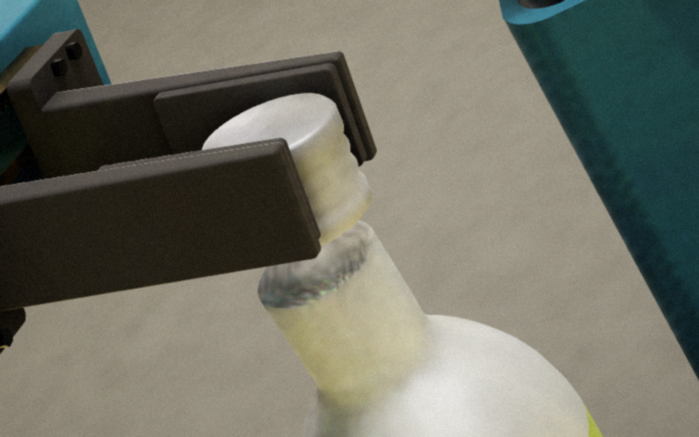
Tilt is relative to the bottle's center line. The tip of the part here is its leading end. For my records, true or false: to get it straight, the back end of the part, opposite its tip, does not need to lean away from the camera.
True
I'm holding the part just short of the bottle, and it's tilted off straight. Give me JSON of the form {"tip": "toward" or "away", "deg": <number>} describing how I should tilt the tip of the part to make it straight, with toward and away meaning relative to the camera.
{"tip": "away", "deg": 5}
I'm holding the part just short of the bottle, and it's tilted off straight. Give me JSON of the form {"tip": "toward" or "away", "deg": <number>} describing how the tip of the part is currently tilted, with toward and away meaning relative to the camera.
{"tip": "toward", "deg": 5}
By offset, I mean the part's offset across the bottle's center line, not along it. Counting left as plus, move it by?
2.9 mm
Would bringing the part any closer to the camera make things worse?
Yes
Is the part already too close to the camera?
Yes
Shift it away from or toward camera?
Away
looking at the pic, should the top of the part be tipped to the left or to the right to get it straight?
left
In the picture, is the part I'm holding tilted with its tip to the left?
Yes
